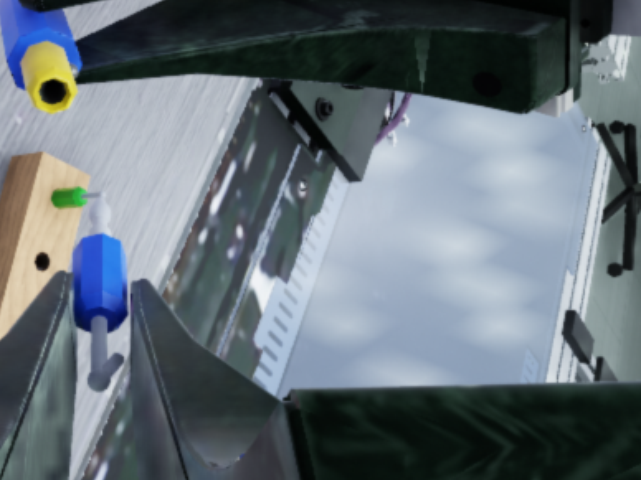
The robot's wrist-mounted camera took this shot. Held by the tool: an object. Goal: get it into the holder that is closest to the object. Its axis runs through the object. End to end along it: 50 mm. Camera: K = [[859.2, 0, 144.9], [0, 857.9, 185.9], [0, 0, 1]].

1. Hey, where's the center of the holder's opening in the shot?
(53, 94)
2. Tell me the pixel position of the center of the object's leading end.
(99, 200)
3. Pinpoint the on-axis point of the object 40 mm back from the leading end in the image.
(99, 342)
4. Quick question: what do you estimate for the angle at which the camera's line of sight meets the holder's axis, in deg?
27 deg
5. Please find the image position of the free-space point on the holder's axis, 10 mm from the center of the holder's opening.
(57, 114)
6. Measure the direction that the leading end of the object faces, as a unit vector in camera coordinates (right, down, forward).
[-0.04, -0.56, 0.83]
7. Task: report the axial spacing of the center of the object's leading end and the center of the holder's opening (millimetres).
33.2 mm
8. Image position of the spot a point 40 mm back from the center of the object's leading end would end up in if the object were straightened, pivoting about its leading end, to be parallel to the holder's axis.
(133, 336)
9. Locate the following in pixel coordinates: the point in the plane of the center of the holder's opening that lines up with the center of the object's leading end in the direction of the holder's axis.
(79, 121)
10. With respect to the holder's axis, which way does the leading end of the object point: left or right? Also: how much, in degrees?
Right, 8 deg
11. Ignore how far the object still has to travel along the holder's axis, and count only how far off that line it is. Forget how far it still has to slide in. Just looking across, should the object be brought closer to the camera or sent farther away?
closer
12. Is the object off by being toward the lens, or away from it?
Away from the lens, 8.3 mm.
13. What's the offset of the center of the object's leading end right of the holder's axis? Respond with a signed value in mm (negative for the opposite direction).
4.5
